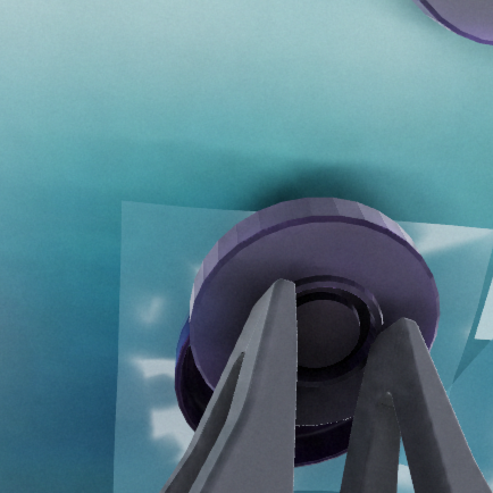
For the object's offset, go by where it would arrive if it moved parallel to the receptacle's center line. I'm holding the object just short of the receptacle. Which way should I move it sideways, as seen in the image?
Left.

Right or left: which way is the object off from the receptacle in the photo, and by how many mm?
Right, 7.4 mm

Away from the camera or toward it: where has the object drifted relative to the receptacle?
Toward it
